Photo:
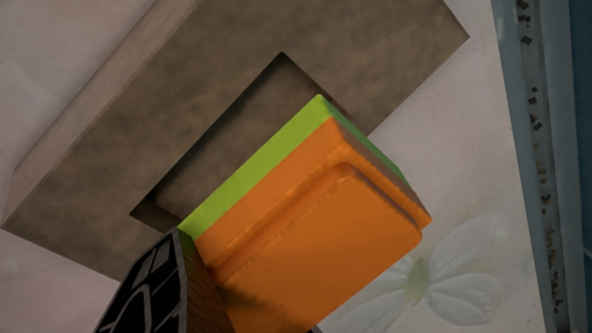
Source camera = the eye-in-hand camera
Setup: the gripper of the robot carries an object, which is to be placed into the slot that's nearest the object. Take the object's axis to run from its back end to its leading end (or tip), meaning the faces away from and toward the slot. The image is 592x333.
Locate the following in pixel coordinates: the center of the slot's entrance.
(241, 165)
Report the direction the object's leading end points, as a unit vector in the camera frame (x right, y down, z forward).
[-0.19, -0.55, 0.81]
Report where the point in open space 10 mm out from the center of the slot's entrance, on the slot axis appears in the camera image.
(249, 184)
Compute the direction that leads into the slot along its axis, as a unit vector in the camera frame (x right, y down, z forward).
[-0.28, -0.53, 0.80]
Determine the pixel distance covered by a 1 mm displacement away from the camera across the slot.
2.9
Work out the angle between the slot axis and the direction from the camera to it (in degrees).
34°
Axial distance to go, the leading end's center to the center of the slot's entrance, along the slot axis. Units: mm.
29.1 mm
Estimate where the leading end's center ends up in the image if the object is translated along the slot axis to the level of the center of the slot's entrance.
(239, 158)
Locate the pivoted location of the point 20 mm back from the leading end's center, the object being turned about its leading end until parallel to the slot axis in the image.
(288, 276)
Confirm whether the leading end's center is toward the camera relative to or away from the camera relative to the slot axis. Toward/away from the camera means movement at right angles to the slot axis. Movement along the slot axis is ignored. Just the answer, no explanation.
Toward
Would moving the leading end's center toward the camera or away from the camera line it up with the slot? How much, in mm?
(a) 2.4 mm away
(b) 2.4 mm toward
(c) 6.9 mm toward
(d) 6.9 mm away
a
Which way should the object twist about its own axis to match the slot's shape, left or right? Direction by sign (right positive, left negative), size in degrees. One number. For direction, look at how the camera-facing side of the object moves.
0
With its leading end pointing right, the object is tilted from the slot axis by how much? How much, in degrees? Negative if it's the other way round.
5
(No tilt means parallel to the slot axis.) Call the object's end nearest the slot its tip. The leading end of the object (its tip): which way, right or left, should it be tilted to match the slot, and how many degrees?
Left, 5°
